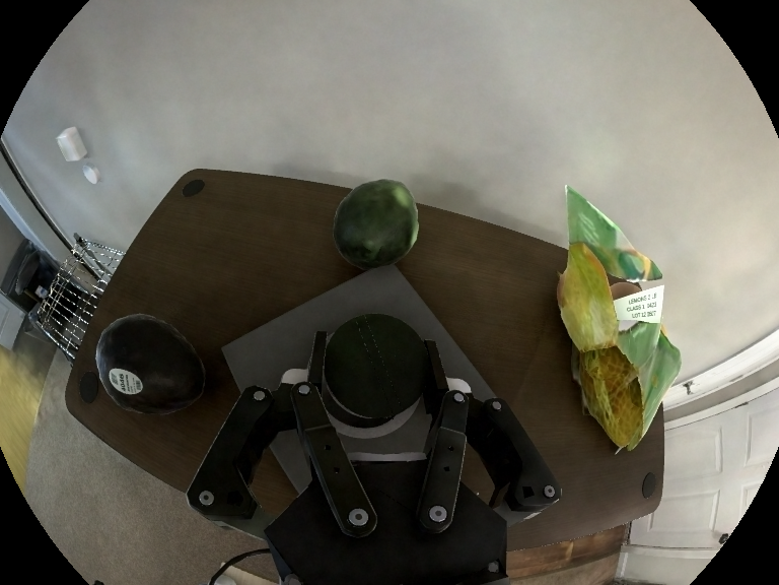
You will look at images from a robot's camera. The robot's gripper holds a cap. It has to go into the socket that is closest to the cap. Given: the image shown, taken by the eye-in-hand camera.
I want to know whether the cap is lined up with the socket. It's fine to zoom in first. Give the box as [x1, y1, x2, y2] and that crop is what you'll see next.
[260, 280, 470, 490]
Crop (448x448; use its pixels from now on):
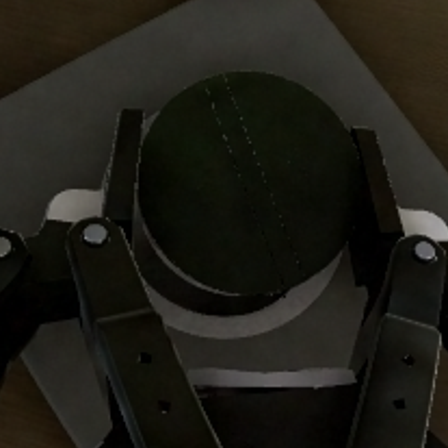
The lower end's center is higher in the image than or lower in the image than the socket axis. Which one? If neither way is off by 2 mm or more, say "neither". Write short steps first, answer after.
Lower end at (240, 193), socket at (223, 212)
Gap along the axis ≈ 5.5 mm
Pushed straight in, it lands at (238, 198)
Its miss has a component of 14.9 px toward the top of the picture
Scale that way ≈ 3.48 px/mm
Offset = 14.9 / 3.48 = 4.3 mm
Answer: higher
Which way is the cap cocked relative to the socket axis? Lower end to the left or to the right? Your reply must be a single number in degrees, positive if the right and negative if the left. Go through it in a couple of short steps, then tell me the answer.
Lower end at (240, 193)
20 mm back along its center line: (251, 180)
If it were straight, that would be at (247, 175)
The difference has a component of 3.9 px to the right
At about 4.14 px/mm, that's 3.9 / 4.14 = 0.9 mm
Its top leans asin(0.9 / 20) = 3° that way, so its lower end points to the left
Answer: -3
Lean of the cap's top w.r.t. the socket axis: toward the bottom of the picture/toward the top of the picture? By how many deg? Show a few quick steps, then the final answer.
Lower end at (240, 193)
20 mm back along its center line: (251, 180)
If it were straight, that would be at (247, 175)
The difference has a component of 5.2 px toward the bottom of the picture
At about 4.0 px/mm, that's 5.2 / 4.0 = 1.3 mm
Its top leans asin(1.3 / 20) = 4° that way, so its lower end points toward the top of the picture
Answer: 4 degrees down
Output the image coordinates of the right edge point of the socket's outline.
(326, 215)
